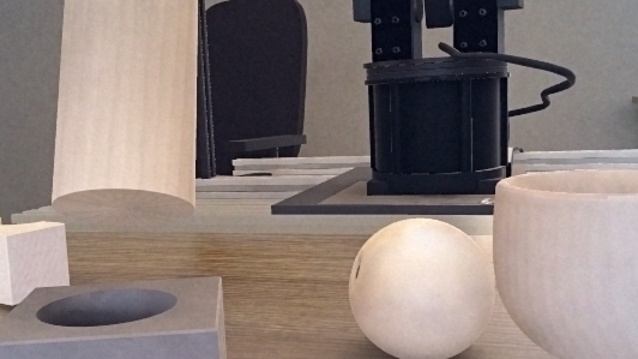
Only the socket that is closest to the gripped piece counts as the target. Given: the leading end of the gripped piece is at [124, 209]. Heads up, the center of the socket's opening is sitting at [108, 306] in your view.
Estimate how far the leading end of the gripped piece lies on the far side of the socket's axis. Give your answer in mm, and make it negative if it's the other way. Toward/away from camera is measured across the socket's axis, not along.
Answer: -6
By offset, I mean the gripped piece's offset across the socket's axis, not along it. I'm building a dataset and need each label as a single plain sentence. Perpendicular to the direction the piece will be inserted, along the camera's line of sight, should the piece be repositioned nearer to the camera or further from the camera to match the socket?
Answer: It should be repositioned further from the camera.
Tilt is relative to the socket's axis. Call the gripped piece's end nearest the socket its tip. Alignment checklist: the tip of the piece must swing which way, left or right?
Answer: right
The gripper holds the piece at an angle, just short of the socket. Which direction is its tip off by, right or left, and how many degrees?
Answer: Left, 7 degrees
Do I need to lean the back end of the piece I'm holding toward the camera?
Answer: Yes.
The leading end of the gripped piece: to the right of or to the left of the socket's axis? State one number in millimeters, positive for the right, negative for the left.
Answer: +5
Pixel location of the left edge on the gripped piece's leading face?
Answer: [51, 206]
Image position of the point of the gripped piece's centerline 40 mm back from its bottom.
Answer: [130, 39]
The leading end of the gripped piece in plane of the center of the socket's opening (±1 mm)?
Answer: no
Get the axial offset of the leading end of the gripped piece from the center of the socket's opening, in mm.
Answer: 23 mm
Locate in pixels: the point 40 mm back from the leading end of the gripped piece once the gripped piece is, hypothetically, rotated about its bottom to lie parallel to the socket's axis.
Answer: [108, 17]
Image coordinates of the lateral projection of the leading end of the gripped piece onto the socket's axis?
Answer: [99, 207]
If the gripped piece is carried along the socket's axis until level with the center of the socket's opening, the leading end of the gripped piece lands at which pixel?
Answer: [132, 310]
